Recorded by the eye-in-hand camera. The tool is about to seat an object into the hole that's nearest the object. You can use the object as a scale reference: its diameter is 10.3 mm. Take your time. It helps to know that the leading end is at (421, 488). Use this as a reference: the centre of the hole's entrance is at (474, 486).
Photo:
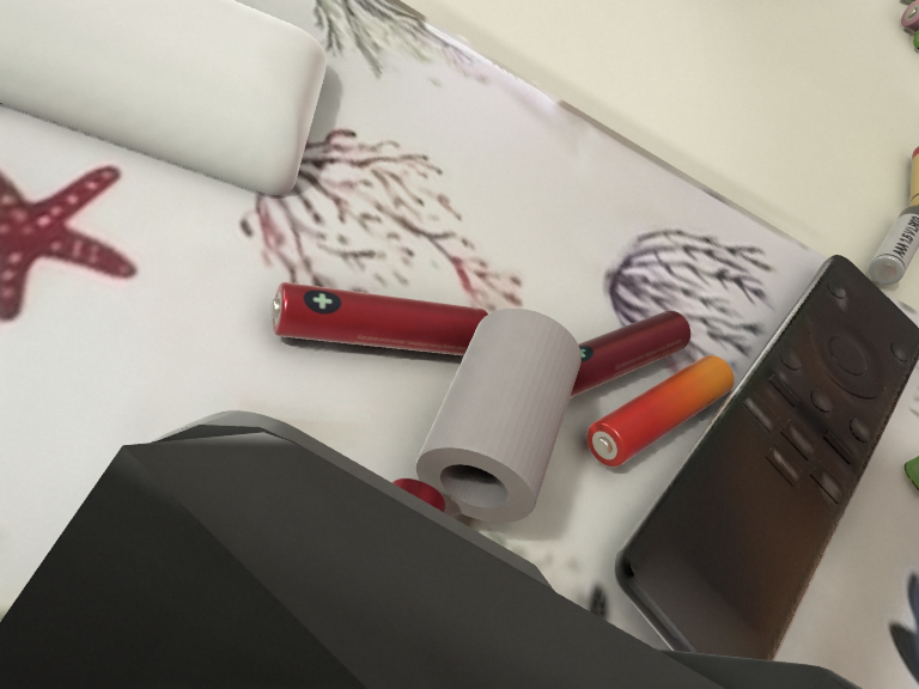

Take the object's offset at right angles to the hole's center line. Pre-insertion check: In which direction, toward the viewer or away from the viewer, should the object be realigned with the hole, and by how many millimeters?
Toward the viewer, 3.6 mm
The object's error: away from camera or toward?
Away from the camera.
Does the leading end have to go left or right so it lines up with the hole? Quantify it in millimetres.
right, 7.8 mm
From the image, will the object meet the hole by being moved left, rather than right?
No
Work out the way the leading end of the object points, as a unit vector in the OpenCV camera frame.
[0.32, -0.71, 0.62]
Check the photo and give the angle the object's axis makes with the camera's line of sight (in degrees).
62 deg
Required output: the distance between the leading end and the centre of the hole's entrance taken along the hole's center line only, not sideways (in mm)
2.1 mm
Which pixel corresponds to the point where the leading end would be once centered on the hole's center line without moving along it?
(469, 497)
